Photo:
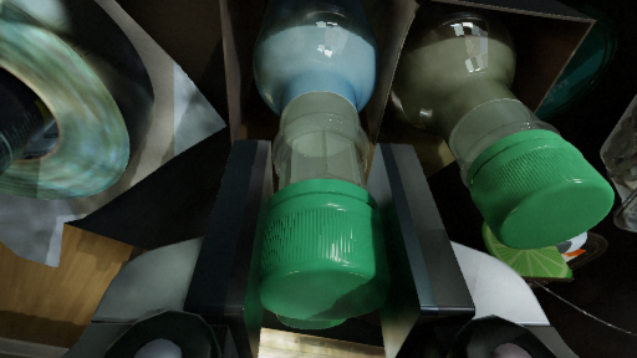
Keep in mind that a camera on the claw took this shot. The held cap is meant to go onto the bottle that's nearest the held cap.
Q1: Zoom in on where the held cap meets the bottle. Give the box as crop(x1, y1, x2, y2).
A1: crop(200, 128, 430, 358)
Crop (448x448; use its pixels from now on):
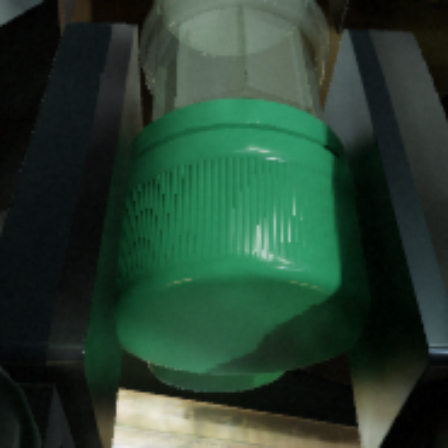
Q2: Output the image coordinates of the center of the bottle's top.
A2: [240, 152]
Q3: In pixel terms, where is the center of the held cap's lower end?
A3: [235, 171]
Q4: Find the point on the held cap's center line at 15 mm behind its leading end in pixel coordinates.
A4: [238, 299]
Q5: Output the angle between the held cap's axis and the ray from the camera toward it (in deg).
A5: 54.6 deg
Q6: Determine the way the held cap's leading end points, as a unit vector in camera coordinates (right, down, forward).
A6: [-0.01, -0.74, 0.67]
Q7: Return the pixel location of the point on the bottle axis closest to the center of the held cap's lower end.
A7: [241, 169]
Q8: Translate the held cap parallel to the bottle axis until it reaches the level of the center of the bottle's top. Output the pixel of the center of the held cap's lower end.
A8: [234, 154]
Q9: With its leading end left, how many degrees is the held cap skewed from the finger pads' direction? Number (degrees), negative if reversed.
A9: 0.0
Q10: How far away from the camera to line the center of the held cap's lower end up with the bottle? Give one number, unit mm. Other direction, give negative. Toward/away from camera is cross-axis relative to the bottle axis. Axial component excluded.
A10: -0.3
